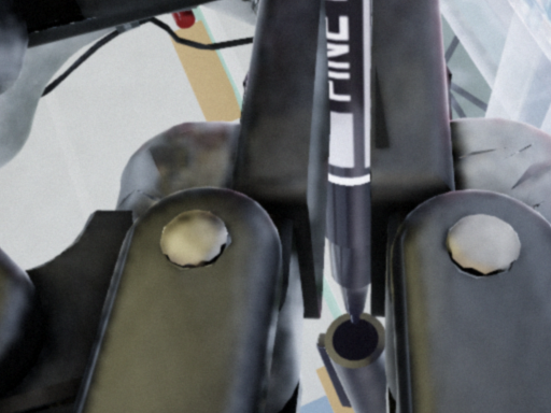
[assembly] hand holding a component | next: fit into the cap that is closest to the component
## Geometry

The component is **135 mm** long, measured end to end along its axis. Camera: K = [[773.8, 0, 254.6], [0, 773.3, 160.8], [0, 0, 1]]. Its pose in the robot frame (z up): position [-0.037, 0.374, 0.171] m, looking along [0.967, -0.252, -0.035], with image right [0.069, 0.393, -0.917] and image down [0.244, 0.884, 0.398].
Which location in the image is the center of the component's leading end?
(355, 322)
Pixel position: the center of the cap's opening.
(355, 339)
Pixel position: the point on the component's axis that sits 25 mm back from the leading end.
(352, 230)
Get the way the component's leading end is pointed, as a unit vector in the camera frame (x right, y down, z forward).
[0.11, 0.71, 0.70]
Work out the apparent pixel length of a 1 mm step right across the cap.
5.7
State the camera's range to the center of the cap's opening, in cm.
14.1 cm
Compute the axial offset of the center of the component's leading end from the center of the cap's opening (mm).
3
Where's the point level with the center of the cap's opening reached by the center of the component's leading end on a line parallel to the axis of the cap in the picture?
(357, 330)
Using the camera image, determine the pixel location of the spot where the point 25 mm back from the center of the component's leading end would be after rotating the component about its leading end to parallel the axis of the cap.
(328, 243)
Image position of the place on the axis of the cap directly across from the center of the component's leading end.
(352, 331)
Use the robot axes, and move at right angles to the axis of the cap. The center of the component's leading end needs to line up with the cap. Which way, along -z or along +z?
+z
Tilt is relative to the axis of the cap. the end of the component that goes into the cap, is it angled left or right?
left
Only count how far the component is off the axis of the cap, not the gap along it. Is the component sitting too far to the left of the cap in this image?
No
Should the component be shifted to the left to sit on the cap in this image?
Yes
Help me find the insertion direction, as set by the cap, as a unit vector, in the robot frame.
[0.88, 0.48, -0.01]
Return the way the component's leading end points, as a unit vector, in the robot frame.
[0.85, 0.49, 0.16]
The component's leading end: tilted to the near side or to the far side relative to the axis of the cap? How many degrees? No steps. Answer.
3° to the near side
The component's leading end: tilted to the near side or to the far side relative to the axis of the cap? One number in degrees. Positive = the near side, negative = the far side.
3
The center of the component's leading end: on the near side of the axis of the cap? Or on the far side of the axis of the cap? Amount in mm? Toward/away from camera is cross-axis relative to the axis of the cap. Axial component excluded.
1 mm to the far side
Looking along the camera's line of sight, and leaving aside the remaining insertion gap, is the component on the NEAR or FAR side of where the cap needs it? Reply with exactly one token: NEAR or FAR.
FAR
